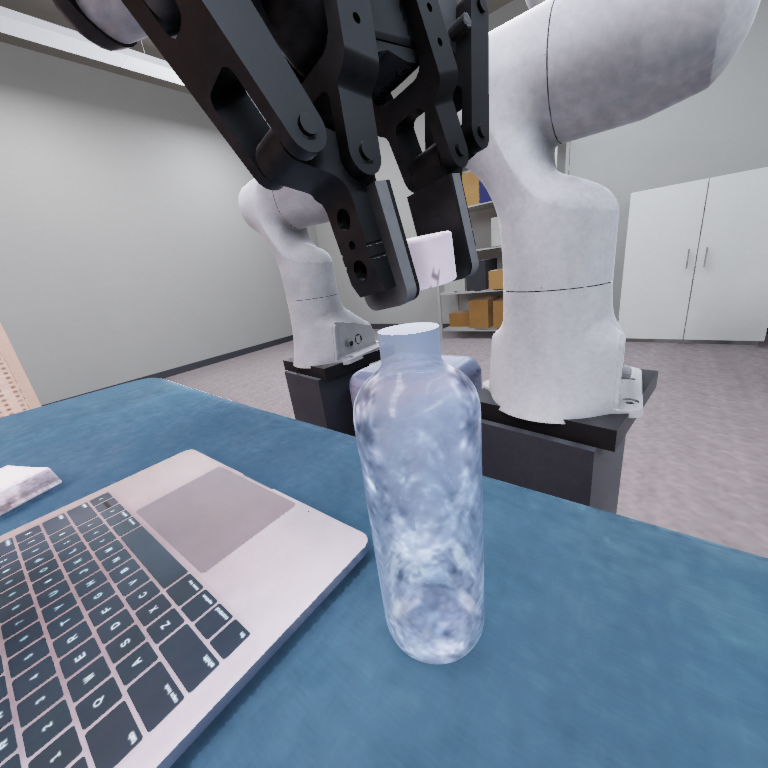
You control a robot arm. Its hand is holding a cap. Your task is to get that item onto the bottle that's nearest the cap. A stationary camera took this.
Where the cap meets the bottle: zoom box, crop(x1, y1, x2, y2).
crop(340, 230, 490, 380)
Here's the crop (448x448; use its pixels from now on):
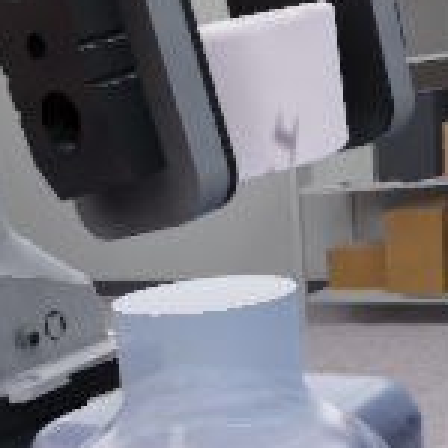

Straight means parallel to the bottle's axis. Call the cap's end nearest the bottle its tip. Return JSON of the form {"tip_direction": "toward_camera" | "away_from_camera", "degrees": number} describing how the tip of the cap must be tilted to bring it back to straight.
{"tip_direction": "toward_camera", "degrees": 5}

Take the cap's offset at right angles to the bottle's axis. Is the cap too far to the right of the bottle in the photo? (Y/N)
Y

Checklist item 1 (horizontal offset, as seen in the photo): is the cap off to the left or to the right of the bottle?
Right
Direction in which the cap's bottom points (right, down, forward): [0.20, 0.90, 0.39]

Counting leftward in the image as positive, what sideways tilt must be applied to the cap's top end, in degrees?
-4°
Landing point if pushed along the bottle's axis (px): (238, 289)
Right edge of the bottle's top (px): (298, 283)
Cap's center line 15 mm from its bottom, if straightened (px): (216, 45)

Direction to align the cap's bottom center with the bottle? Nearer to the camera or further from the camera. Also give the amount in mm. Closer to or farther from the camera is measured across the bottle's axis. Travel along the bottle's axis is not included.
Unclear from this view: probably between 6.0 mm nearer and 4.0 mm further. I'd look again from closer, or from another side.
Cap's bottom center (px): (227, 164)
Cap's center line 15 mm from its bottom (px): (208, 46)
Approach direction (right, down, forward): [0.12, 0.94, 0.32]
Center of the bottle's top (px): (204, 293)
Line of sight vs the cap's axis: 82 deg
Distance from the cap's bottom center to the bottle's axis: 4.8 mm
